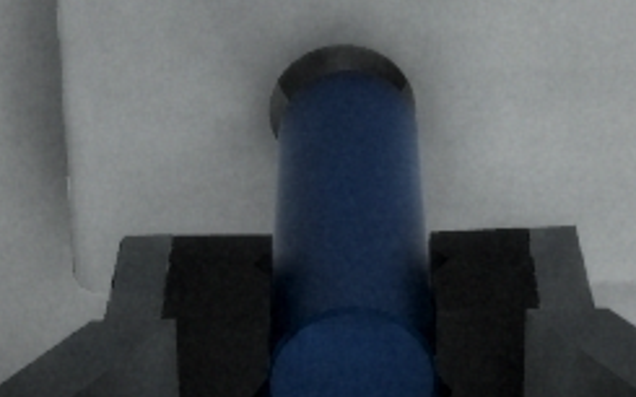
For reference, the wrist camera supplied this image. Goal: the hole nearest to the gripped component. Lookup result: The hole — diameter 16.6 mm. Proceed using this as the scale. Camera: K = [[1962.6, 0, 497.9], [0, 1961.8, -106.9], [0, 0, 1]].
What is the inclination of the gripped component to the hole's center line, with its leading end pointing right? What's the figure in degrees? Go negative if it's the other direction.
0
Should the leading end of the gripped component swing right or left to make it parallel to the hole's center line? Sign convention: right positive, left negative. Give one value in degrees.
0
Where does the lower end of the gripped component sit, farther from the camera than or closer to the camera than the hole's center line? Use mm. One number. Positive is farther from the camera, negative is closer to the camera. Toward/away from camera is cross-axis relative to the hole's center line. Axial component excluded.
2
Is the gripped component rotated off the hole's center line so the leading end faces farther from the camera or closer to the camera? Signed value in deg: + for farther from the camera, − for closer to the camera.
0
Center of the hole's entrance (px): (342, 111)
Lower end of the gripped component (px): (348, 130)
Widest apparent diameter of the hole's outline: 145 px
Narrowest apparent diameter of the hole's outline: 130 px
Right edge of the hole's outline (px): (415, 110)
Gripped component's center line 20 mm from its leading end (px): (349, 217)
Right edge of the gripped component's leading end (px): (417, 130)
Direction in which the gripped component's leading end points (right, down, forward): [-0.07, -0.35, 0.93]
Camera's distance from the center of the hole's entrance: 23.1 cm
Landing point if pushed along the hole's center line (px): (348, 125)
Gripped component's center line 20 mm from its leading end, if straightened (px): (349, 215)
